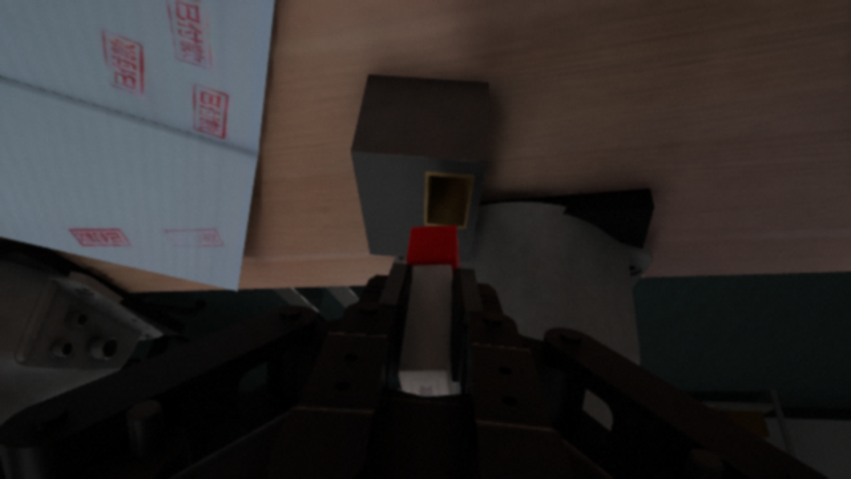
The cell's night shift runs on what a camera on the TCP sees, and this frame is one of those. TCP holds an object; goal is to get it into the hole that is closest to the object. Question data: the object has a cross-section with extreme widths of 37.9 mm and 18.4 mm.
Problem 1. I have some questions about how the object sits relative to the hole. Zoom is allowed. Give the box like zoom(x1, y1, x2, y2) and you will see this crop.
zoom(250, 80, 640, 470)
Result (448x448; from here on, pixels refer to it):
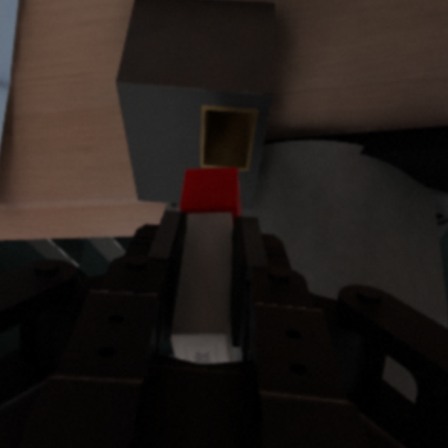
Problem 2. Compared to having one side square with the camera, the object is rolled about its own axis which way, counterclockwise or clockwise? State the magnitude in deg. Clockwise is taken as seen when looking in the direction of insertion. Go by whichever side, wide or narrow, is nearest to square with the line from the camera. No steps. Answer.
counterclockwise, 8°
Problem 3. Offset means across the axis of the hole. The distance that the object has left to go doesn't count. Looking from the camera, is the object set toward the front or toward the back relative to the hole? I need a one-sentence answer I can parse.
It is set toward the front.
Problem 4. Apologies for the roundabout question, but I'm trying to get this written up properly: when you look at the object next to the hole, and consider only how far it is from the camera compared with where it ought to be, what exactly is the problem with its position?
It's too close to the camera
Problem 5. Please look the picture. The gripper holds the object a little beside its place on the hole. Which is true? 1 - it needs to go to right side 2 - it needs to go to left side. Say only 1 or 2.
1
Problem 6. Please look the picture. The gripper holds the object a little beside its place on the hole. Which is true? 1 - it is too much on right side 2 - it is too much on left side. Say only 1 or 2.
2
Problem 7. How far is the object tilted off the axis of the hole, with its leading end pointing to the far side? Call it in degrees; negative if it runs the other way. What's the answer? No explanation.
19
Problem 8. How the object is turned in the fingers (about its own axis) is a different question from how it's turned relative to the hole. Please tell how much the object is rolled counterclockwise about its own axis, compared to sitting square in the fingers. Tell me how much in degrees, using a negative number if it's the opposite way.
9
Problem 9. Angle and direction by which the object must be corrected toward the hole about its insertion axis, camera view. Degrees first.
8° clockwise
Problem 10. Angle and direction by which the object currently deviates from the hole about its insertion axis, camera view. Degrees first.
8° counterclockwise
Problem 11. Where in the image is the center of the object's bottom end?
(216, 208)
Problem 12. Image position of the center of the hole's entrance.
(226, 141)
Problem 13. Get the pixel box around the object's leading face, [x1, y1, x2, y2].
[185, 165, 244, 245]
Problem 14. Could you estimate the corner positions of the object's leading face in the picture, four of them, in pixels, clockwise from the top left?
(185, 168), (238, 165), (244, 244), (197, 245)
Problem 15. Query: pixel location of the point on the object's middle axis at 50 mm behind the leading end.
(208, 322)
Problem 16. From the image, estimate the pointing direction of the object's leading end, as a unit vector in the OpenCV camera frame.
[0.07, -0.63, 0.78]
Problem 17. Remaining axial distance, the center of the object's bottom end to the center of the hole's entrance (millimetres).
38.4 mm
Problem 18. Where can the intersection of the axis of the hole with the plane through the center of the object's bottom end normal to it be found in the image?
(221, 221)
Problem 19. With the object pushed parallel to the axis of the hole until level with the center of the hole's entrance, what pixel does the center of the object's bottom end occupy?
(222, 125)
